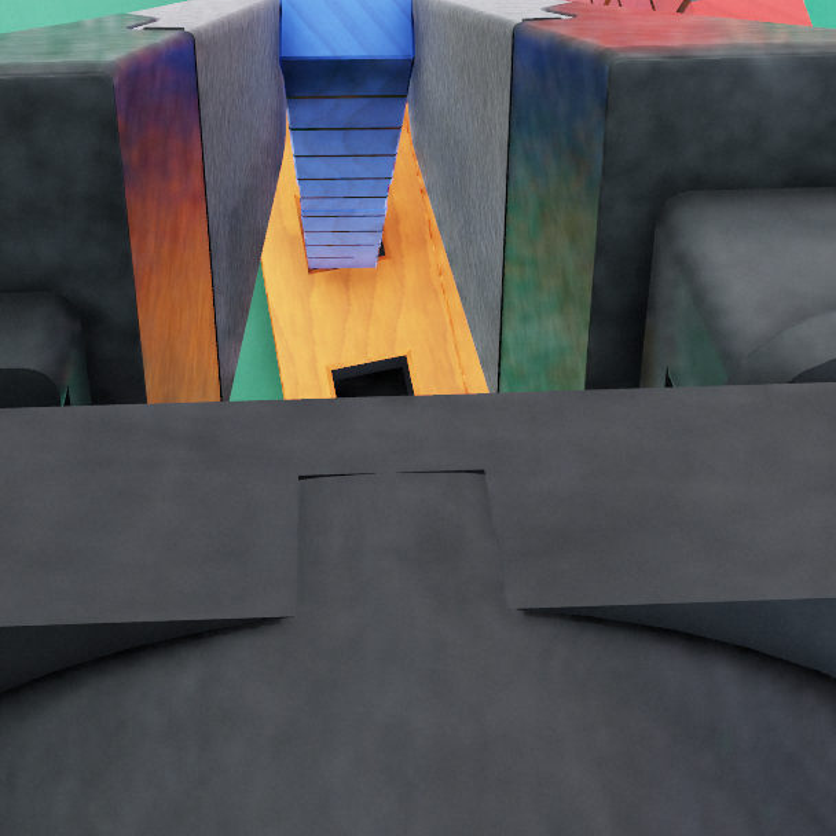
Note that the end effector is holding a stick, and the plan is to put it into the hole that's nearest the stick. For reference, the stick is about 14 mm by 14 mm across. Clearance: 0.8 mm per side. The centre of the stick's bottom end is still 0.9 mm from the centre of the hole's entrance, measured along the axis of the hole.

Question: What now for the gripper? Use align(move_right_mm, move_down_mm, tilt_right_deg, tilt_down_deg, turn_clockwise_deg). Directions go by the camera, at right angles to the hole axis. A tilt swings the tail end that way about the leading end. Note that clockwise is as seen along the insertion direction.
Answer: align(0.0, -2.1, -1, -2, -10)
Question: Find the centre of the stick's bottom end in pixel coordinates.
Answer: (342, 234)
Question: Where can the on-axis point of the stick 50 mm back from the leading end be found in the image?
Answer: (343, 182)
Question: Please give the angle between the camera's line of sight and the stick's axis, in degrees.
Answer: 10°
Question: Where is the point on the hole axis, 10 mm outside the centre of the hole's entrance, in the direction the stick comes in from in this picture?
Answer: (341, 214)
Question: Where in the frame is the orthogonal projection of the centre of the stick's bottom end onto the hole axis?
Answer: (342, 224)
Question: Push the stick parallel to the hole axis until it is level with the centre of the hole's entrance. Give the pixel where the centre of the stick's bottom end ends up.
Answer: (342, 235)
